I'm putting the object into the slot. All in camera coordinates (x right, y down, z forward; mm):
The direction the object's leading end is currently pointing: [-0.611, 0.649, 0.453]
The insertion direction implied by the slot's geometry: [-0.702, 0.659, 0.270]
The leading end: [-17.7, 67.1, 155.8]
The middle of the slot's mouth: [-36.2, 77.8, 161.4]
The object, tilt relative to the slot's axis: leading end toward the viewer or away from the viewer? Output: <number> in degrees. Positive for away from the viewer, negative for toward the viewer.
12

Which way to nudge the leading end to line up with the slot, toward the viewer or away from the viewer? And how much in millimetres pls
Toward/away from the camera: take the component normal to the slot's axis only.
1.4 mm toward

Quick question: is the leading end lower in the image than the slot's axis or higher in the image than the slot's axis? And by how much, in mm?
4.6 mm lower
